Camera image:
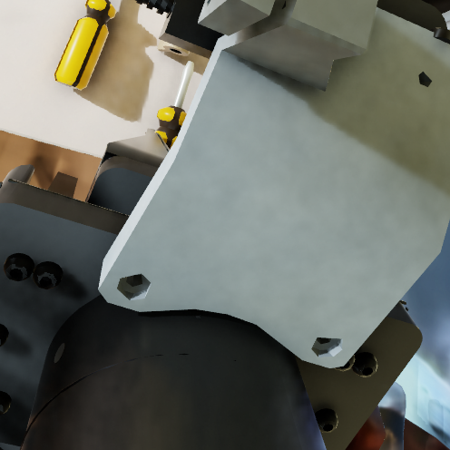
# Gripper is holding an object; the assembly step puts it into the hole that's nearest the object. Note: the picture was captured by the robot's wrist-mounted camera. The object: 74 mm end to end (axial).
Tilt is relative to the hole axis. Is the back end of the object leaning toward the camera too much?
Yes

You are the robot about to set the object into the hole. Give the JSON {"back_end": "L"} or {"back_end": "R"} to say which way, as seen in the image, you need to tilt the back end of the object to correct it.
{"back_end": "L"}

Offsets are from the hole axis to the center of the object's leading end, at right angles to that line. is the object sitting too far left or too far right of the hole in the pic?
too far right

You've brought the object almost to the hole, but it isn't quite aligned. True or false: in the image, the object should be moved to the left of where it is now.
True

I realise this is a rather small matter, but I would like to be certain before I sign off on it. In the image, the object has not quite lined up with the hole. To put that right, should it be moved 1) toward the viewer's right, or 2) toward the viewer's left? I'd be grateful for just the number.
2
